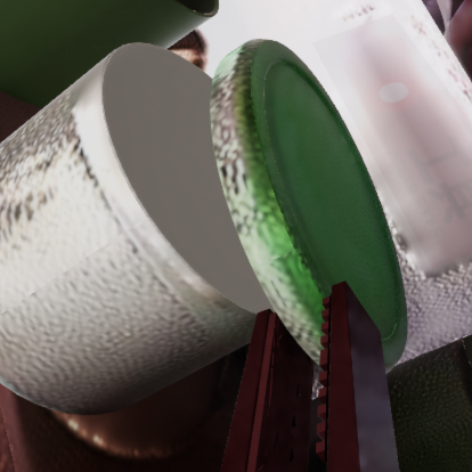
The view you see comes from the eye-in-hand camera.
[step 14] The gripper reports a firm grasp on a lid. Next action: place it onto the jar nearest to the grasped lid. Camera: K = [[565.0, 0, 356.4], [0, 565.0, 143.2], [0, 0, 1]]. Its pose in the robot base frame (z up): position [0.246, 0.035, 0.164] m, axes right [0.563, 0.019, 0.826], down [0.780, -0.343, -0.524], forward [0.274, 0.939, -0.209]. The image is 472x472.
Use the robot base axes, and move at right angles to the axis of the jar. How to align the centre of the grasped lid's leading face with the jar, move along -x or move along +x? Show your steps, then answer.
Move down in the image ≈ -25.3 mm, along [0.96, -0.26, 0.00]
Move farther from the camera ≈ -1.8 mm, along [0.26, 0.96, 0.00]
x: -25.3 × 0.96 + -1.8 × 0.26 = -24.8 mm
Final answer: -x
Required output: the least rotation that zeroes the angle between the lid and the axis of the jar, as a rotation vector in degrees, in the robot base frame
[-3, -9, 0]
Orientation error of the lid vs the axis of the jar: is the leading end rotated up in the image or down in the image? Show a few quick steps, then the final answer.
Leading end at (308, 206)
10 mm back along its center line: (333, 196)
If it were straight, that would be at (331, 192)
The difference has a component of 4.5 px down in the image
At about 2.84 px/mm, that's 4.5 / 2.84 = 1.6 mm
Its tail end leans asin(1.6 / 10) = 9° that way, so its leading end points up in the image
Final answer: Up
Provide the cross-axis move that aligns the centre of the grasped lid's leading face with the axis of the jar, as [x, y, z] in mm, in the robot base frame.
[-24.8, 5.0, 0.0]
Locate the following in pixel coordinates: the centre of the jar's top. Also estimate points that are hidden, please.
(228, 173)
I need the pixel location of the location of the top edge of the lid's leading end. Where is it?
(239, 51)
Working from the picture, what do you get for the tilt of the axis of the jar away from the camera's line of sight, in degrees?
66
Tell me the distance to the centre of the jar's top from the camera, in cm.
20.8 cm
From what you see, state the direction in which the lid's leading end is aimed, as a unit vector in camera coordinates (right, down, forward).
[-0.90, 0.38, 0.21]
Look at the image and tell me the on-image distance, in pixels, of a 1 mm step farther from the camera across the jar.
1.2
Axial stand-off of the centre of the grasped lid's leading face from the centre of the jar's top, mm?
18.0 mm
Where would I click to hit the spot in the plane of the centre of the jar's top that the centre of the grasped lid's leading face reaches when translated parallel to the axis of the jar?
(267, 231)
